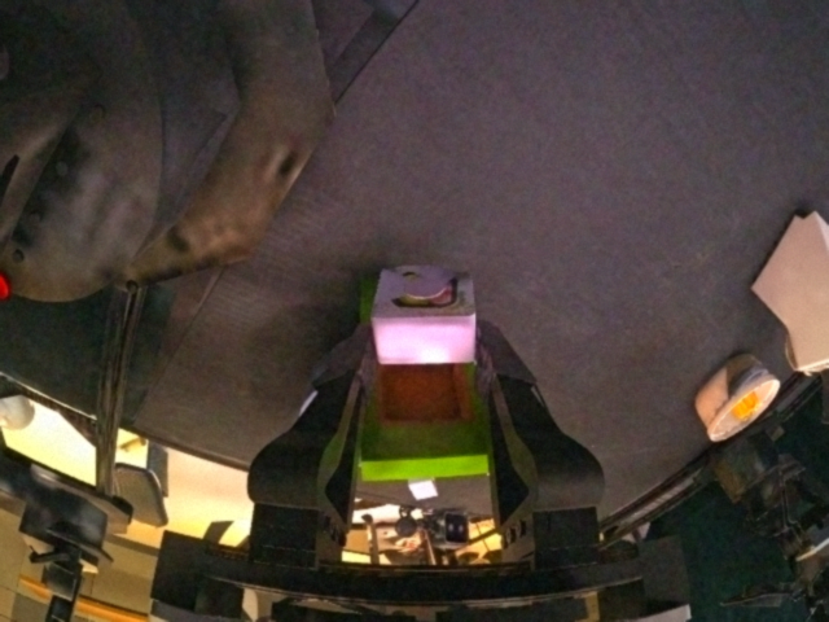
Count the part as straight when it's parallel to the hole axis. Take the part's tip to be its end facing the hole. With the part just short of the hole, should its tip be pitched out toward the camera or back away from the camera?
Back away from the camera
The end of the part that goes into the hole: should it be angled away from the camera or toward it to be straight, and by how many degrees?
Away from the camera, 3.0°
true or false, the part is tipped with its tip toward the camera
true
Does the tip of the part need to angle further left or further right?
Further left
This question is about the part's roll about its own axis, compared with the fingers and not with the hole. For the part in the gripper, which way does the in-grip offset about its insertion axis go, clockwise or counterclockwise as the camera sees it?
clockwise
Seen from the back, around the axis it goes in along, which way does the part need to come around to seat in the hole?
Counterclockwise
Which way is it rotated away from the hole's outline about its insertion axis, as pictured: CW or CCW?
CW
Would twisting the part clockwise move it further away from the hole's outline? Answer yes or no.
Yes
